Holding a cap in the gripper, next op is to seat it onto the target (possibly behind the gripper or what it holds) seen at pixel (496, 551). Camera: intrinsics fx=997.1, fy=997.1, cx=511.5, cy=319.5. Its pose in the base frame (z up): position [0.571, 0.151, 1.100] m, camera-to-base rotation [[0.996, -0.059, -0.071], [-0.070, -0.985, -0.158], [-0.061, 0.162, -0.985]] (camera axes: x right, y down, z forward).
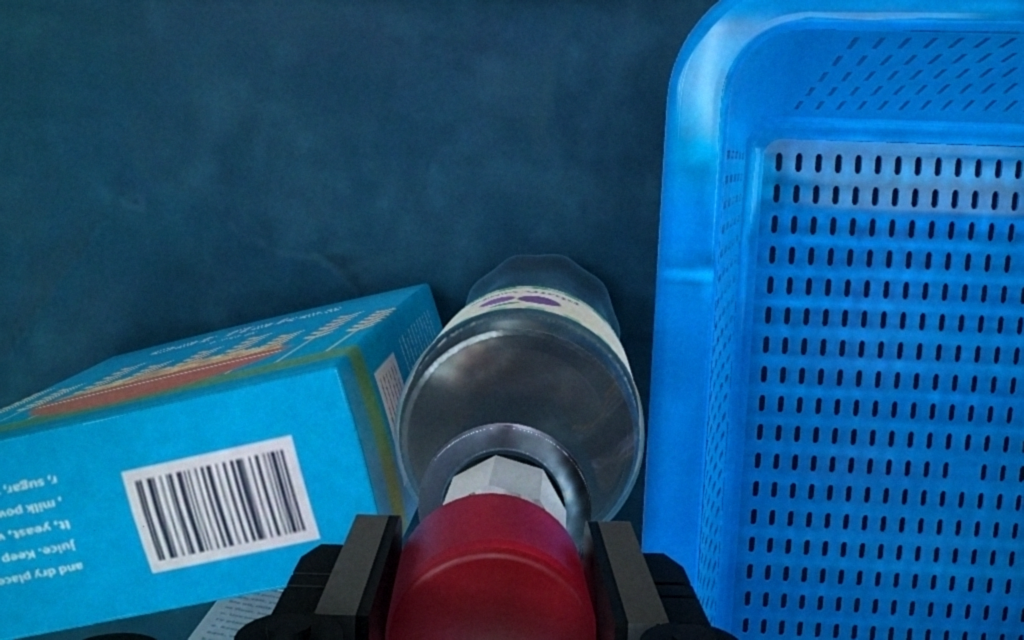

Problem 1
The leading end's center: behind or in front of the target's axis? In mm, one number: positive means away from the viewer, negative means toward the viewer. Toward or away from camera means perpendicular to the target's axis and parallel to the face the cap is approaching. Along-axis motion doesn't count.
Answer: -2

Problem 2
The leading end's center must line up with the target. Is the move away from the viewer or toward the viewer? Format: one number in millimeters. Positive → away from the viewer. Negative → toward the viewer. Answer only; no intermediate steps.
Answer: 2

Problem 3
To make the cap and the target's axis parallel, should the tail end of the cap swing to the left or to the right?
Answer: left

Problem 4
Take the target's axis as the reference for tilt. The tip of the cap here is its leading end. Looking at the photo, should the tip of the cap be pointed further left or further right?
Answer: It should be pointed further right.

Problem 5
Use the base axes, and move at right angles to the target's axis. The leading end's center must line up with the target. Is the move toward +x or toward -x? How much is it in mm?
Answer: -x, 1 mm

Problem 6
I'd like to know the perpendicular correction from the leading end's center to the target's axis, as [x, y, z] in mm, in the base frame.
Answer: [-0.5, -1.9, 0.0]

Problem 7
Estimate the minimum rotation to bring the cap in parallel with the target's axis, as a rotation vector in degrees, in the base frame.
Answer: [0, -5, 0]

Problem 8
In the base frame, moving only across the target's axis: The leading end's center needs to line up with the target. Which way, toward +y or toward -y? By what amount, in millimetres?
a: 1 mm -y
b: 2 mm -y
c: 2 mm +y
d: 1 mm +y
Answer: b
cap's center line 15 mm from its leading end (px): (491, 626)
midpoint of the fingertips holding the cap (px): (491, 594)
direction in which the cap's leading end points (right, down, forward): [-0.03, -0.16, 0.99]
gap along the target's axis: 17 mm
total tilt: 5.4°
